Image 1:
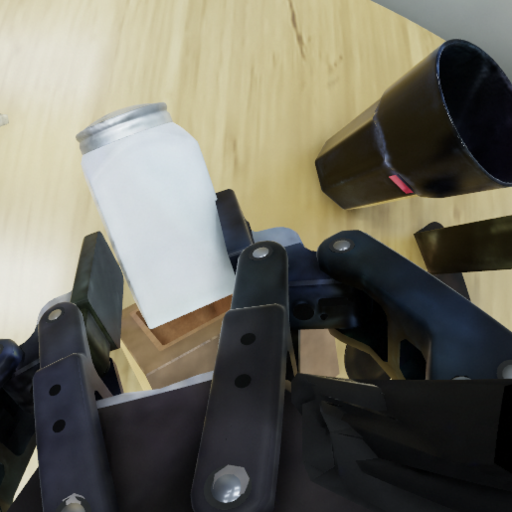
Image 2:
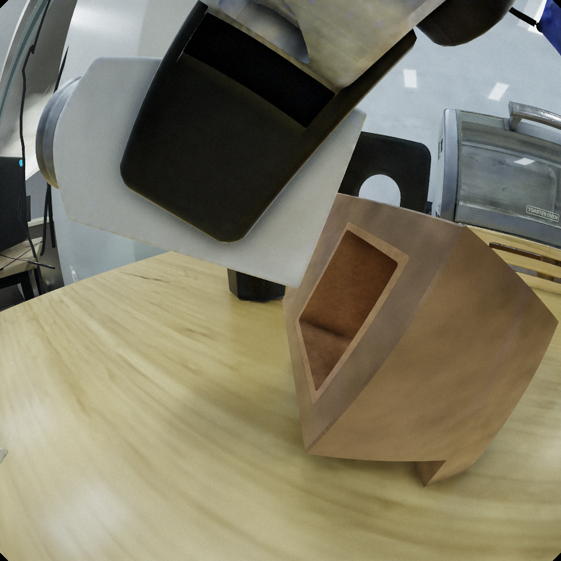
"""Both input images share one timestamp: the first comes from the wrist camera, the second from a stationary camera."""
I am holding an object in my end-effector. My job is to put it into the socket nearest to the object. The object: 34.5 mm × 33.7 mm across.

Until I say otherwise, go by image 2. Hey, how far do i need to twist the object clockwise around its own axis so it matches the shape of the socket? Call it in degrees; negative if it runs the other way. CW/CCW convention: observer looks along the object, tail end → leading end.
-7
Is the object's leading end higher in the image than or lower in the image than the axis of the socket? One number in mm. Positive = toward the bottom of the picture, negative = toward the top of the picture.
-23
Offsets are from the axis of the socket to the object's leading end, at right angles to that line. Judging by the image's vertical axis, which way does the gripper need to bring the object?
Down
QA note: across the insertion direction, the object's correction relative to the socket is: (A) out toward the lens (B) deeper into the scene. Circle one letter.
B
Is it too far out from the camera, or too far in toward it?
Too far in toward the camera, 7 mm.
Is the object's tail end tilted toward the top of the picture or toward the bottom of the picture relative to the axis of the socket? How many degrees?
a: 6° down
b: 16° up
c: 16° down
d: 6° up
a
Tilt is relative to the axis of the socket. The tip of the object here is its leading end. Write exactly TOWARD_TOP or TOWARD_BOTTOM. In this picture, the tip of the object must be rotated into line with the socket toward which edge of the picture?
TOWARD_BOTTOM
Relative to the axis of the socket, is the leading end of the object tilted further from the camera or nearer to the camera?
Nearer
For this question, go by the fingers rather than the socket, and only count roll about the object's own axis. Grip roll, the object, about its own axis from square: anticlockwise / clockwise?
Anticlockwise
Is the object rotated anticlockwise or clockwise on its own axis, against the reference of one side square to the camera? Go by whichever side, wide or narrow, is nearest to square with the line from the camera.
Clockwise
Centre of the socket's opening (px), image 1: [185, 308]
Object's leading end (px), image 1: [185, 295]
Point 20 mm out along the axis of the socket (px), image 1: [170, 267]
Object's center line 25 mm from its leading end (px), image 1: [161, 230]
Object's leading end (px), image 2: [319, 190]
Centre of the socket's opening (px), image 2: [335, 299]
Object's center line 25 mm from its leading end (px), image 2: [213, 157]
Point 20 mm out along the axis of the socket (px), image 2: [268, 271]
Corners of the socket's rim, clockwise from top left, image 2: [346, 229], [399, 263], [316, 392], [298, 319]
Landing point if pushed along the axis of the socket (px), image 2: [384, 225]
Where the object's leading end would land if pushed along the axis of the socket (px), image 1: [200, 334]
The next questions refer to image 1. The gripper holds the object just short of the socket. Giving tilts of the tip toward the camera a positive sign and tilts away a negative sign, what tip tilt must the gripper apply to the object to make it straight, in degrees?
-7°
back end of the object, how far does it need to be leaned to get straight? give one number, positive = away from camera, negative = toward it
-7°
